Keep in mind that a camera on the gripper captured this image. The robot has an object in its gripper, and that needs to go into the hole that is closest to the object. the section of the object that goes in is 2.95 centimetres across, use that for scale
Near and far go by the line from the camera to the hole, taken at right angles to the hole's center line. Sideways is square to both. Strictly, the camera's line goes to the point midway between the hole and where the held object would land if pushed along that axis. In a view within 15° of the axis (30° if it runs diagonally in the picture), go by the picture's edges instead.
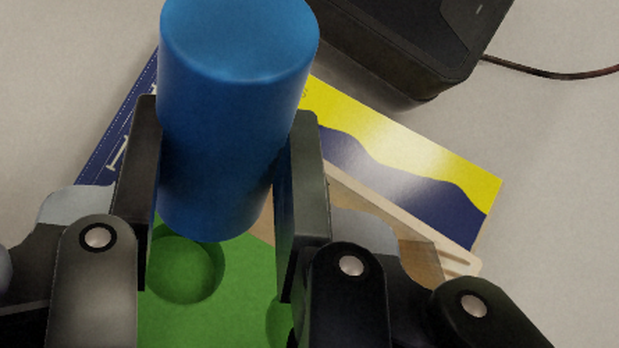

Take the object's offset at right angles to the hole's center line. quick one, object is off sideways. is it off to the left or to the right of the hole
to the left
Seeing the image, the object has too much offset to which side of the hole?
The left
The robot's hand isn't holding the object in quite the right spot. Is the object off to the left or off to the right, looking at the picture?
It's off to the left.
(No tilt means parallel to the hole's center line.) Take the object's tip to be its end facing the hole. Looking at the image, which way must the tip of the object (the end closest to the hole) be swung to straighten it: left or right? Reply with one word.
left
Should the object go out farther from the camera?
Yes
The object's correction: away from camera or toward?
Away from the camera.
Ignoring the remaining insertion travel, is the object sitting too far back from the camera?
No.
